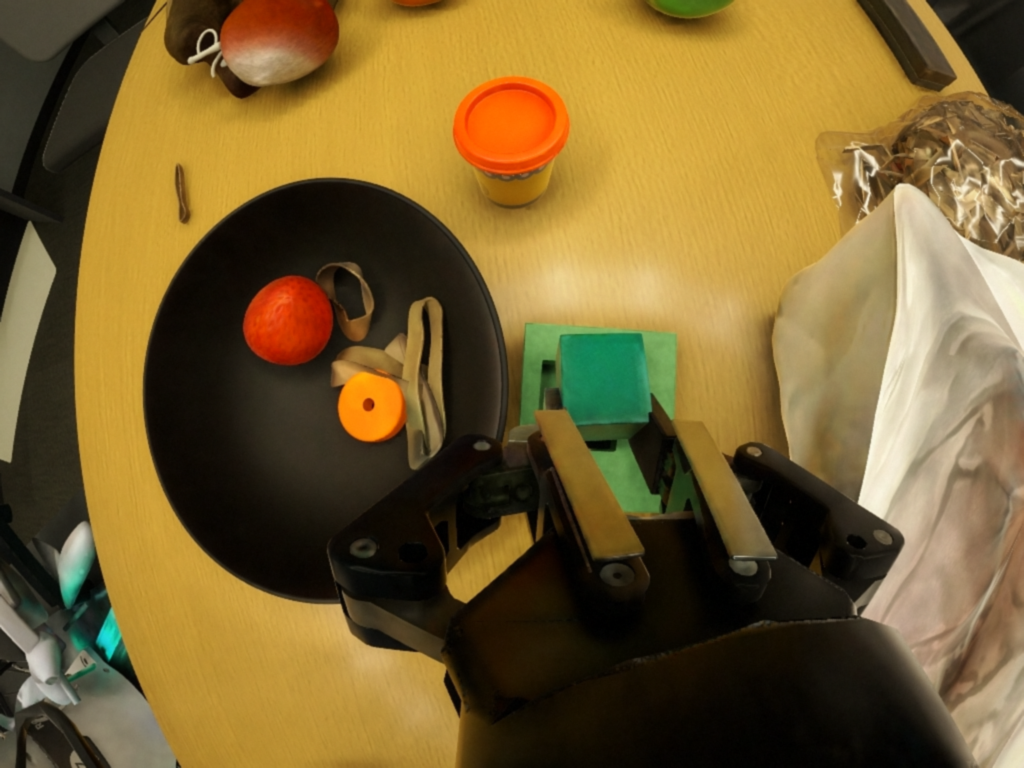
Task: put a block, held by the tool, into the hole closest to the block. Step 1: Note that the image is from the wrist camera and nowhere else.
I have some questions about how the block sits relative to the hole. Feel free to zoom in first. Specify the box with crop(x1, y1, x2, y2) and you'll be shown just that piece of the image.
crop(480, 290, 700, 510)
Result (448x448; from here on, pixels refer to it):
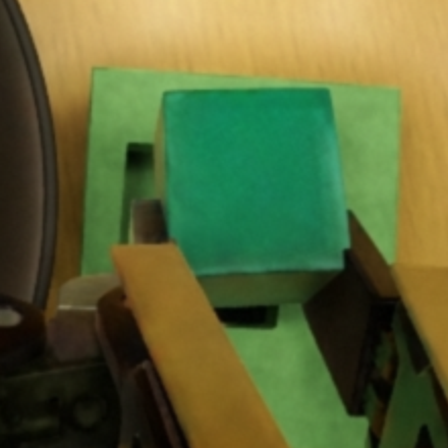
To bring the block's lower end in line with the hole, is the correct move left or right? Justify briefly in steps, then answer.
Leading end at (233, 221), hole at (202, 236)
Gap along the axis ≈ 7.1 mm
Pushed straight in, it lands at (229, 223)
Its miss has a component of 27.2 px right
Scale that way ≈ 4.9 px/mm
Offset = 27.2 / 4.9 = 5.6 mm
Answer: left
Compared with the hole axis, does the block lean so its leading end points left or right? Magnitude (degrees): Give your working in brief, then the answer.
Leading end at (233, 221)
20 mm back along its center line: (250, 186)
If it were straight, that would be at (248, 217)
The difference has a component of 3.1 px right
At about 5.66 px/mm, that's 3.1 / 5.66 = 0.5 mm
Its rear end leans asin(0.5 / 20) = 1° that way, so its leading end points left
Answer: left, 1 degree
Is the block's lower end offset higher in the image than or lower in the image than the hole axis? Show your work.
Leading end at (233, 221), hole at (202, 236)
Gap along the axis ≈ 7.1 mm
Pushed straight in, it lands at (229, 223)
Its miss has a component of 13.1 px up in the image
Scale that way ≈ 4.94 px/mm
Offset = 13.1 / 4.94 = 2.7 mm
Answer: higher
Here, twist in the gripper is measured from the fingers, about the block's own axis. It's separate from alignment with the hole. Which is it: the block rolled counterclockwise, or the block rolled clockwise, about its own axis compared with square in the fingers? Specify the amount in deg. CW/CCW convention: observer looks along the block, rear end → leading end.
counterclockwise, 3 degrees
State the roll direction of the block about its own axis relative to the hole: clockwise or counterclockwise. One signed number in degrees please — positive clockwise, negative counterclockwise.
-5
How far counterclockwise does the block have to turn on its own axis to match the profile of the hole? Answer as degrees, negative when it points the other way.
-5
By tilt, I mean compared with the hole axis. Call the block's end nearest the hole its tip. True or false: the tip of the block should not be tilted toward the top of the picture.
False
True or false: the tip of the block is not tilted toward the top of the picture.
True
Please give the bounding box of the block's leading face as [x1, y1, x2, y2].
[151, 139, 317, 310]
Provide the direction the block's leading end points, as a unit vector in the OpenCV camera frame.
[0.03, 0.34, 0.94]
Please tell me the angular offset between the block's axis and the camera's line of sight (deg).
20 degrees
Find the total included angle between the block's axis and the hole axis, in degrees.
16 degrees
